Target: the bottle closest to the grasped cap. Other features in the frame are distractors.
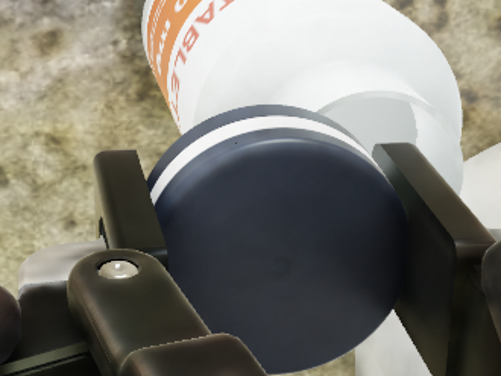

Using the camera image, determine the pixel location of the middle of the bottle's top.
(370, 180)

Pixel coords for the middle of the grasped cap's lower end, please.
(260, 218)

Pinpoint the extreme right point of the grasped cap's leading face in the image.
(383, 216)

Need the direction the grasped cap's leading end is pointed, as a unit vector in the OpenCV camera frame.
[-0.03, -0.31, 0.95]

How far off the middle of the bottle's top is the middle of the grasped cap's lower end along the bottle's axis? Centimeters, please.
0.5 cm

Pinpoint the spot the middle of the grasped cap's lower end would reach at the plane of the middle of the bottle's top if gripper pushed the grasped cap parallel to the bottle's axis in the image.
(252, 203)

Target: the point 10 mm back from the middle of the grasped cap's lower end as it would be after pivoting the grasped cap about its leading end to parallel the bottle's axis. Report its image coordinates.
(276, 247)

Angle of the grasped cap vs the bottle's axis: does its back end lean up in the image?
no

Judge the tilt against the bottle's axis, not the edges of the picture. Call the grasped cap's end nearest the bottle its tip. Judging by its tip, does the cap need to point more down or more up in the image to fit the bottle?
down

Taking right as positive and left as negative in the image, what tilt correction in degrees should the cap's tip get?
-2°

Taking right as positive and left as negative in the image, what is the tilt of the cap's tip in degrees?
2°

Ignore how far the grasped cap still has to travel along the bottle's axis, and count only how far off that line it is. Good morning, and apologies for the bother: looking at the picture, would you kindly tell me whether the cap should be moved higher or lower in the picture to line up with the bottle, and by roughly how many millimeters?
Higher, by 4 mm

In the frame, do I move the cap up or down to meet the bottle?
up

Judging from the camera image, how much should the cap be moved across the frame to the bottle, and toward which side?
19 mm toward the right

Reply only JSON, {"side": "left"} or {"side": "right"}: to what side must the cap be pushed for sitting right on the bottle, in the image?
{"side": "right"}
